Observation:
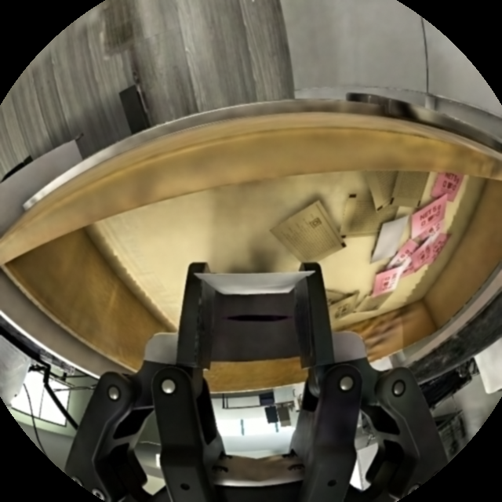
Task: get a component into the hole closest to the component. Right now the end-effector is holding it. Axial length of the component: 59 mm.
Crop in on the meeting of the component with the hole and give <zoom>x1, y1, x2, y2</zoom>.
<zoom>170, 160, 370, 360</zoom>
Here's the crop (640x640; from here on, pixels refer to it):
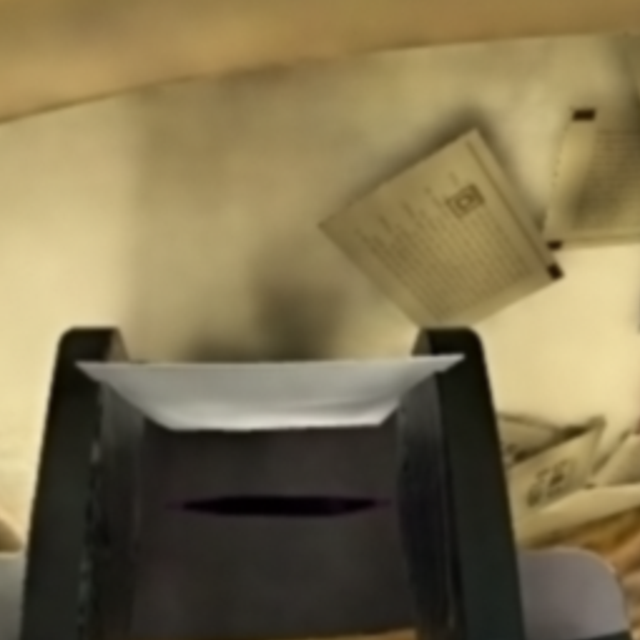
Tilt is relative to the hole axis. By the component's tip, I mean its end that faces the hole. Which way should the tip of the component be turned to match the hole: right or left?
Left
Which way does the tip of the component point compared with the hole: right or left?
Right
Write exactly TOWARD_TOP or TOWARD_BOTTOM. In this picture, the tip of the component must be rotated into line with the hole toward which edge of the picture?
TOWARD_BOTTOM
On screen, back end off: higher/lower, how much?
Lower, 9.2°
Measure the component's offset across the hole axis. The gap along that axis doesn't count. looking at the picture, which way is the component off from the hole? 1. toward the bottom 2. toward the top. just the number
2
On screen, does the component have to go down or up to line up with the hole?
Down
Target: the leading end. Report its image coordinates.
[277, 427]
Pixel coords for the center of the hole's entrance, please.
[283, 506]
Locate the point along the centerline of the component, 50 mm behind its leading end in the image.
[265, 380]
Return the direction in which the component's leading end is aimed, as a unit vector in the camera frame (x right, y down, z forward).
[0.05, 0.31, 0.95]
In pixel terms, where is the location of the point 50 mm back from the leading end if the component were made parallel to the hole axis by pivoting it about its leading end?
[382, 314]
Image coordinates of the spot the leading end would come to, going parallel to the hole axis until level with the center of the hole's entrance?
[264, 439]
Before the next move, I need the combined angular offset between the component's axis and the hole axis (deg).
18.0 degrees
